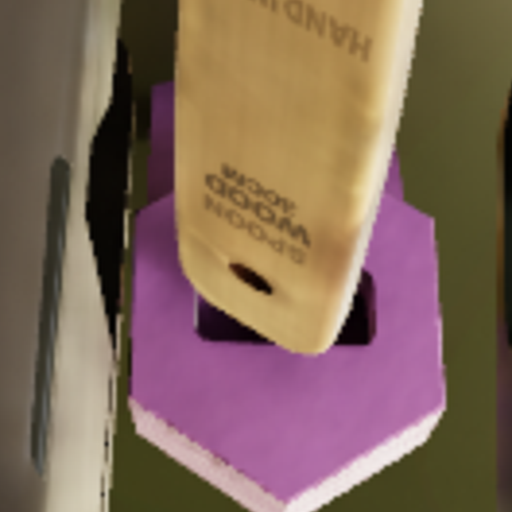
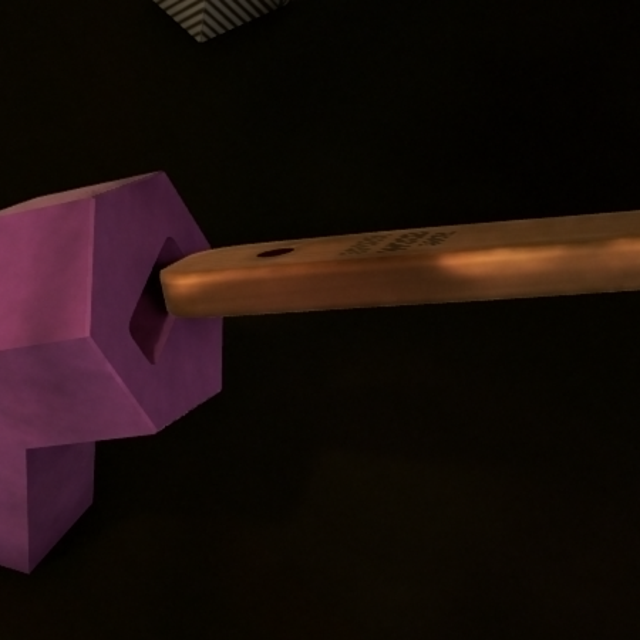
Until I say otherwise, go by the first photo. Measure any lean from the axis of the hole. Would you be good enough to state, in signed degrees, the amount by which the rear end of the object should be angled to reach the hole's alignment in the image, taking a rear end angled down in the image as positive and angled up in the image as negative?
+4.1°
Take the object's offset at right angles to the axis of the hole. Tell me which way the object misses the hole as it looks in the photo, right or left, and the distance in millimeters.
Left, 3 millimeters
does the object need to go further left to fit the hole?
no
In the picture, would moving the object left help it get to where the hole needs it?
No
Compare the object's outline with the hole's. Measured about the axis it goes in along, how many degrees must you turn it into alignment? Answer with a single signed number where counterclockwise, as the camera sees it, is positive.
+29.3 degrees
